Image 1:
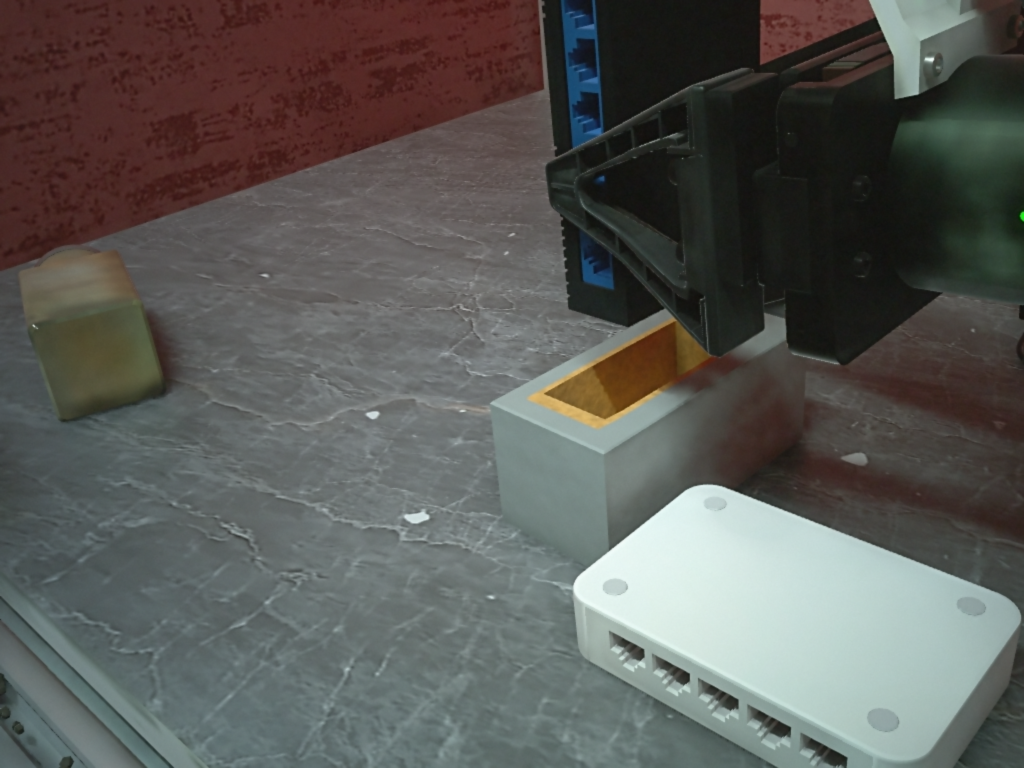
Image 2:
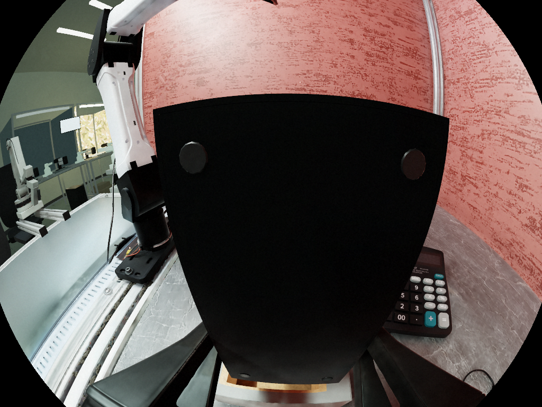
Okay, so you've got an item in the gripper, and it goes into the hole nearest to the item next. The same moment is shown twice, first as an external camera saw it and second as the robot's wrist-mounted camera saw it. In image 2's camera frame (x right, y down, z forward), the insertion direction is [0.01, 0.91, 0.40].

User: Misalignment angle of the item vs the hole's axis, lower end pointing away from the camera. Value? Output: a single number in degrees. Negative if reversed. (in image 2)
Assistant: -1

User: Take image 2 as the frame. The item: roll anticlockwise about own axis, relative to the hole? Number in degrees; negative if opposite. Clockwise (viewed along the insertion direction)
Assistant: 0

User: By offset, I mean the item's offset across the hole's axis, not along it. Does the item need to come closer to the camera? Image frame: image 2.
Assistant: No.

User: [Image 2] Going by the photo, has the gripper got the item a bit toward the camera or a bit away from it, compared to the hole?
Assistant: A bit toward the camera, 3.6 mm.
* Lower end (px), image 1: (666, 282)
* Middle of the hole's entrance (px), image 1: (643, 366)
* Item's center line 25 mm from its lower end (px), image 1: (663, 209)
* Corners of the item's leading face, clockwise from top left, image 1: (566, 308), (698, 244), (759, 258), (628, 327)
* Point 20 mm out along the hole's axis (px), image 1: (641, 312)
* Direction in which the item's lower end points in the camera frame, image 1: [0.11, 0.88, 0.45]
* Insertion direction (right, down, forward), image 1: [0.09, 0.88, 0.47]
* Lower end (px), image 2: (286, 366)
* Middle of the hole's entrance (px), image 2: (273, 373)
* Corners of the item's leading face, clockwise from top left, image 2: (239, 346), (335, 350), (338, 382), (231, 377)
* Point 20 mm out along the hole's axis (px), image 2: (273, 365)
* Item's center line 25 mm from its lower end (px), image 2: (288, 352)
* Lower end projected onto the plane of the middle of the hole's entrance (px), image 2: (284, 377)
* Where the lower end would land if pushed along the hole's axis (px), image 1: (667, 359)
